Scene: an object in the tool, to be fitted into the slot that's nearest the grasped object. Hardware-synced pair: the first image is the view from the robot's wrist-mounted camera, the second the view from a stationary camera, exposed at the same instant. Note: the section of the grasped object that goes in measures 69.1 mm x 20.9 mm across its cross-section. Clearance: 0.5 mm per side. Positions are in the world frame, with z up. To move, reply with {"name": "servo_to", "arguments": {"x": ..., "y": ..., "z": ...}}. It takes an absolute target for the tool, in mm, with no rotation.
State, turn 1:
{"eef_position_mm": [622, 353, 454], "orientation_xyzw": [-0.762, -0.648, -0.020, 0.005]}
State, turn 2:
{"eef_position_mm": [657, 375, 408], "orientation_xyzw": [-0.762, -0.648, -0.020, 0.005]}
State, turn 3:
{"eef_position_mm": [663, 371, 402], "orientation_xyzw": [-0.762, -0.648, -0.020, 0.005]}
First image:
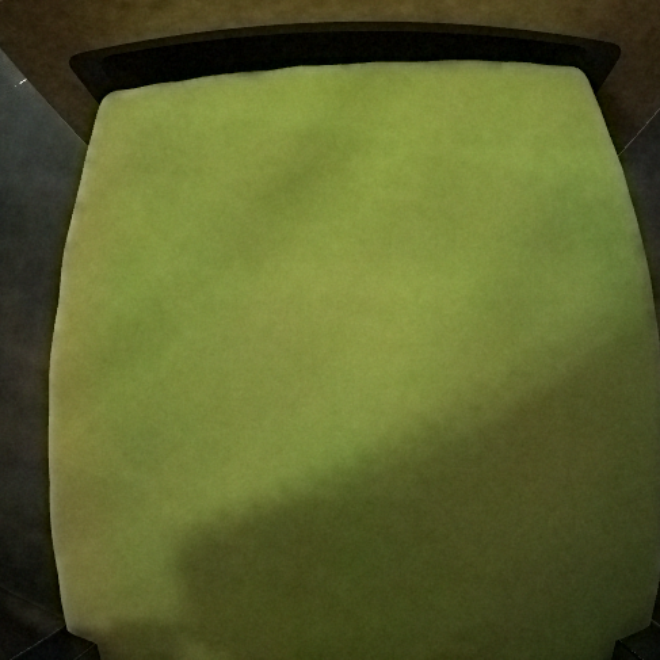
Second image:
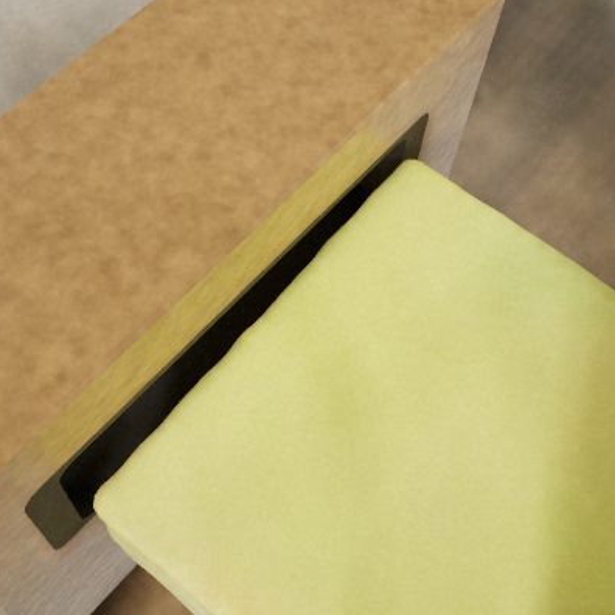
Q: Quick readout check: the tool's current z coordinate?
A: 402
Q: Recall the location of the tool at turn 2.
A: [657, 375, 408]
